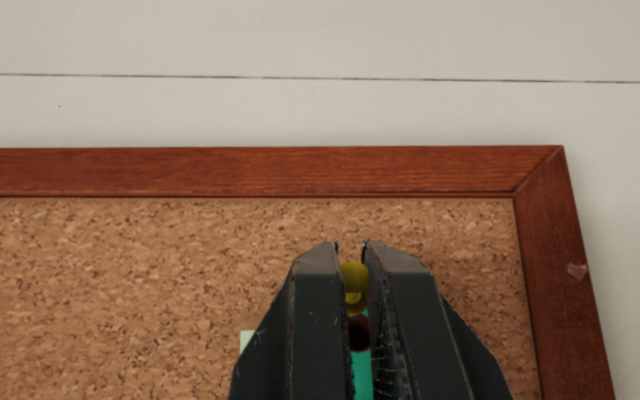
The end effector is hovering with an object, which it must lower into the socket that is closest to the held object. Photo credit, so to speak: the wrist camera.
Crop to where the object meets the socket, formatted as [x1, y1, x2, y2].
[280, 250, 400, 370]
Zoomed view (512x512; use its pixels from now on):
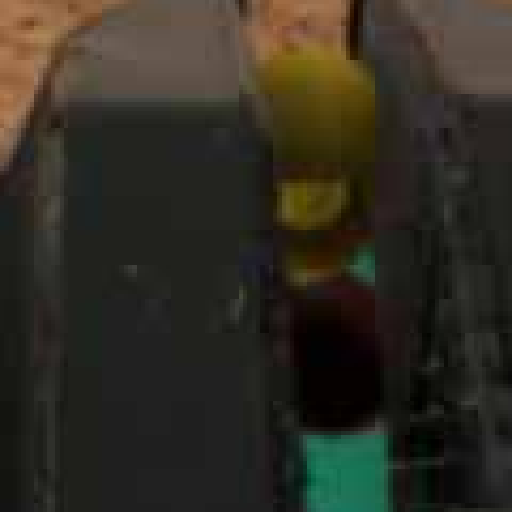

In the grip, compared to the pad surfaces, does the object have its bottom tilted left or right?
Right

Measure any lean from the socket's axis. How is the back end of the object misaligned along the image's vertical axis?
Tilted up

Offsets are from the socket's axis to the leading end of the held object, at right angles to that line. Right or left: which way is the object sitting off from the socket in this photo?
left

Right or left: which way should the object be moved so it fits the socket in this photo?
right

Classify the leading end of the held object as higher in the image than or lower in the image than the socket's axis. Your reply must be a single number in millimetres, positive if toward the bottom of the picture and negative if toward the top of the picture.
-2.9

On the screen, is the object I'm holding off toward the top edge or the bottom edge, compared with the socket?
top

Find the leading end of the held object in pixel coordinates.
[303, 287]

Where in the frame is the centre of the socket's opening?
[329, 353]

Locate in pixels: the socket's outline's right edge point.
[403, 352]

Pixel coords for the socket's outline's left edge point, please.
[255, 353]

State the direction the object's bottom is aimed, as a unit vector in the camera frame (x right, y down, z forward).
[0.04, 0.56, 0.83]

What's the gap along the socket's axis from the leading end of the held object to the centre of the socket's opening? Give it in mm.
Can't tell exactly from nearly end-on: probably 0 to 11 mm. A side view would settle it.

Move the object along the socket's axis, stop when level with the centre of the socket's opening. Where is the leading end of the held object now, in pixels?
[302, 303]

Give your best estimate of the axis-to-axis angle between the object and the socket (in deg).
10
